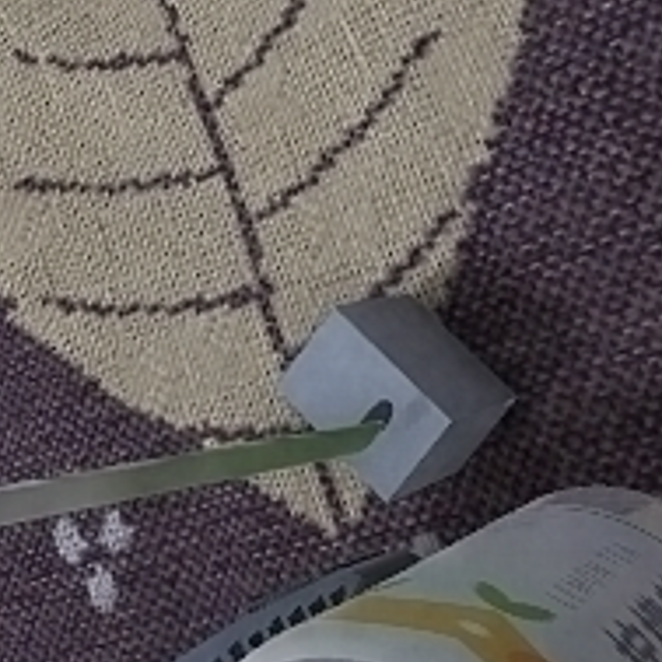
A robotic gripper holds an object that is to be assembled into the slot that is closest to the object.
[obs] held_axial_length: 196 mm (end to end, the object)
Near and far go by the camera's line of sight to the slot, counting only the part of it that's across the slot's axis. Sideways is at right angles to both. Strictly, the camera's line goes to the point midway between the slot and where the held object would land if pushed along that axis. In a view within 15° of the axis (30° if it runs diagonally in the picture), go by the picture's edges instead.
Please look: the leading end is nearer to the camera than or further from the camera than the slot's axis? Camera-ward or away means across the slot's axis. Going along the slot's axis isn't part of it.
Nearer
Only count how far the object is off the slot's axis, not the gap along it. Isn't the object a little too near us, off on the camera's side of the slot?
Yes
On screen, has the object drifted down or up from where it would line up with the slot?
Down
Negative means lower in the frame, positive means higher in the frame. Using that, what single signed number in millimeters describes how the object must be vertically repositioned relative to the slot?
+2.5 mm
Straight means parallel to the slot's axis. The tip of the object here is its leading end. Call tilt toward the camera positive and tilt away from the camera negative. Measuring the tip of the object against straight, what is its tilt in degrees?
+6°
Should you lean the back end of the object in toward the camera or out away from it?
toward
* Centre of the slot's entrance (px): (374, 421)
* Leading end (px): (371, 437)
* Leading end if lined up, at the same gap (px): (354, 428)
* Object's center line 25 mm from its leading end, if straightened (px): (311, 458)
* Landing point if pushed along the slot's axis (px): (391, 430)
